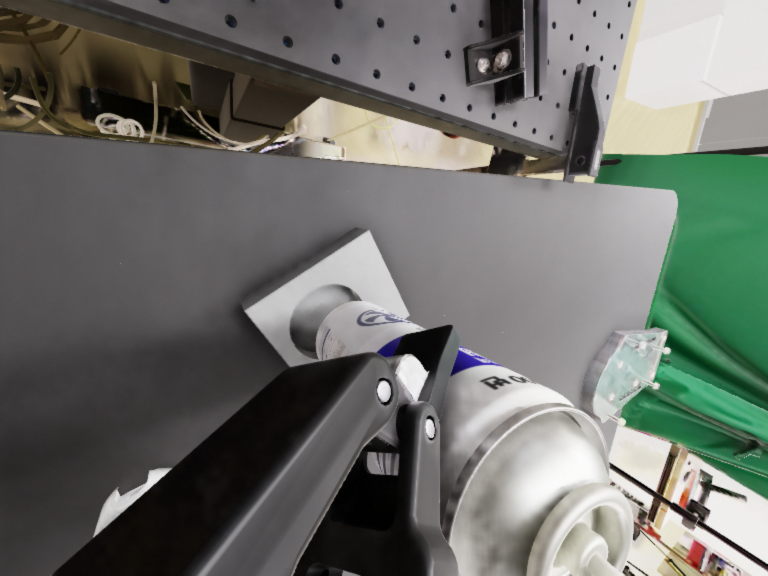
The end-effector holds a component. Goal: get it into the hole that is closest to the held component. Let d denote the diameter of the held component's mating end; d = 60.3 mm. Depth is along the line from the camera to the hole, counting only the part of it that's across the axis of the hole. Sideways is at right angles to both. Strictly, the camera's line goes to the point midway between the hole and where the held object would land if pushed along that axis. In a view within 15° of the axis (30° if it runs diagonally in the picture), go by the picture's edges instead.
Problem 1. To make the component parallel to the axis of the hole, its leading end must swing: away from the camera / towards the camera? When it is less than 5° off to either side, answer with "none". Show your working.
Leading end at (354, 338)
50 mm back along its center line: (377, 360)
If it were straight, that would be at (387, 369)
The difference has a component of 12.1 px towards the camera
At about 1.21 px/mm, that's 12.1 / 1.21 = 10.0 mm
Its rear end leans asin(10.0 / 50) = 12° that way, so its leading end points away from the camera
So: Towards

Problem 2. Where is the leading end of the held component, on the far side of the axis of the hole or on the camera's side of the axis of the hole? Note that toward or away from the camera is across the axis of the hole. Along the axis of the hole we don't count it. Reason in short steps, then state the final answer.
Leading end at (354, 338), hole at (329, 322)
Gap along the axis ≈ 13.4 mm
Pushed straight in, it lands at (347, 332)
Its miss has a component of 18.8 px away from the camera
Scale that way ≈ 1.09 px/mm
Offset = 18.8 / 1.09 = 17.2 mm
So: Far side
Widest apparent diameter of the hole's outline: 81 px
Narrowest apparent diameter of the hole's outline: 69 px
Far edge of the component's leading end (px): (378, 361)
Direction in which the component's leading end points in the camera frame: [-0.38, -0.12, 0.92]
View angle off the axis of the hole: 30°
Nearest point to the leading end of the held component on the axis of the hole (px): (336, 329)
